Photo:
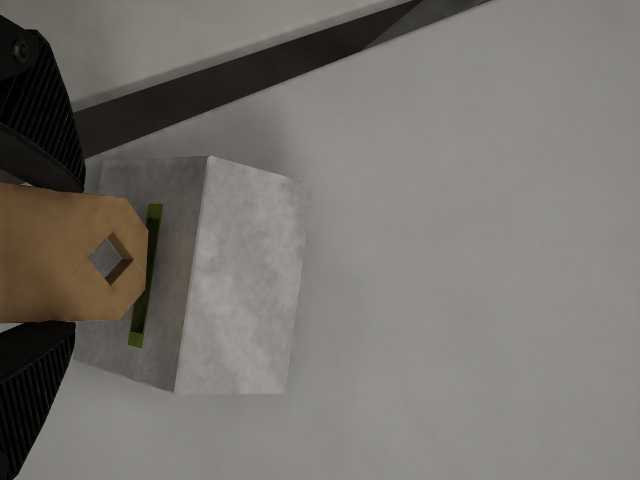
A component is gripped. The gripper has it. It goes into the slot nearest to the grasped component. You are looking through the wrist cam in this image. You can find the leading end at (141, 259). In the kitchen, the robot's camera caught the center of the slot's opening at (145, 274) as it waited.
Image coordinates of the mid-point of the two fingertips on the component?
(59, 256)
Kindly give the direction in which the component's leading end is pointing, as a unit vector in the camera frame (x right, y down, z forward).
[0.61, 0.06, 0.79]
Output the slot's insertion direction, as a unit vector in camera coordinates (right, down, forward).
[0.68, 0.14, 0.72]
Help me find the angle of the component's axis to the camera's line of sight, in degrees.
51.2°
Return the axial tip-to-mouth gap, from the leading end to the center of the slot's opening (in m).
0.005 m
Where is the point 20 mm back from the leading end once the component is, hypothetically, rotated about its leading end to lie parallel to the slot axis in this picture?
(81, 251)
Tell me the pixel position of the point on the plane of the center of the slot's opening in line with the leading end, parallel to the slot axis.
(155, 261)
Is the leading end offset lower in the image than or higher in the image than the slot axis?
higher
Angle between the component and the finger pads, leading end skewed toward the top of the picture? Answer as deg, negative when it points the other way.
-0.2
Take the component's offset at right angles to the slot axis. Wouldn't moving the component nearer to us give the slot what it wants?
No
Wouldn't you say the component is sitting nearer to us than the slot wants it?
Yes
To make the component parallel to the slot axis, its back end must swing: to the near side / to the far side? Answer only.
far side
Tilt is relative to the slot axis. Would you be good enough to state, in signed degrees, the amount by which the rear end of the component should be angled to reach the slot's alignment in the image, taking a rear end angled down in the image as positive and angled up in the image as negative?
-4.2°
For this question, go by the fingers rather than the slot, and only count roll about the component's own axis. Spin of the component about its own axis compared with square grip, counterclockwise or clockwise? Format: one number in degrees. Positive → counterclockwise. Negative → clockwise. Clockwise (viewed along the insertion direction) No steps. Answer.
1.4
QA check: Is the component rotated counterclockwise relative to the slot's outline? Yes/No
Yes
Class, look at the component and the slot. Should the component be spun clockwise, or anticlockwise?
clockwise
